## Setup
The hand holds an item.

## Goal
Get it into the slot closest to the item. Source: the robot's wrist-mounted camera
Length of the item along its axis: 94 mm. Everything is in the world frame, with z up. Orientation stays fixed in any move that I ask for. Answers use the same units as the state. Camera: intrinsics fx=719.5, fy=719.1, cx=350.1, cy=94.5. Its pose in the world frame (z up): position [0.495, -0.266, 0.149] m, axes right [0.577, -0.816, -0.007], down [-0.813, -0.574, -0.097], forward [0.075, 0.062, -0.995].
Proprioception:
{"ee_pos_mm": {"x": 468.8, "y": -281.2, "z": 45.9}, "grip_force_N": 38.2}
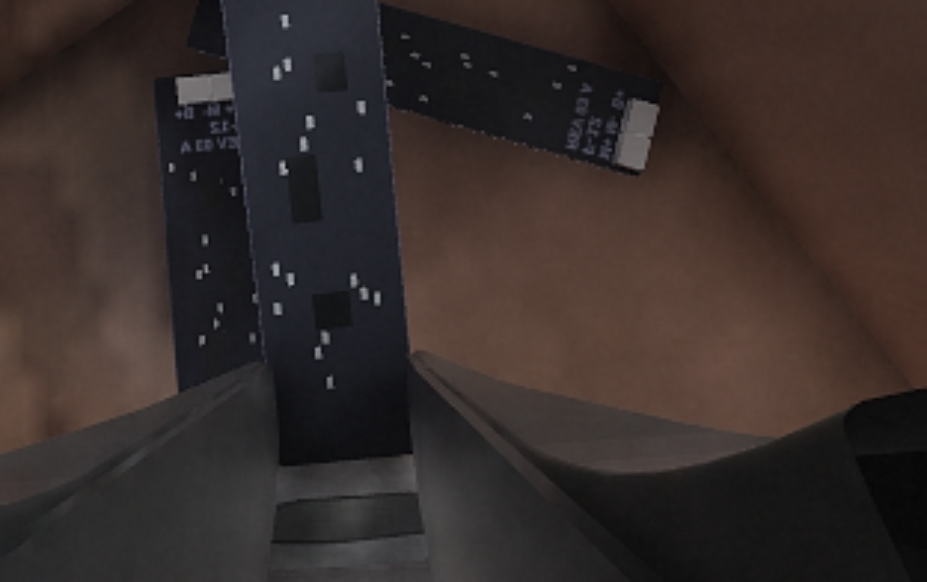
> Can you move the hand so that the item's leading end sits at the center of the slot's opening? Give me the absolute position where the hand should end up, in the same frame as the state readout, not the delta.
{"x": 465.9, "y": -284.4, "z": 53.7}
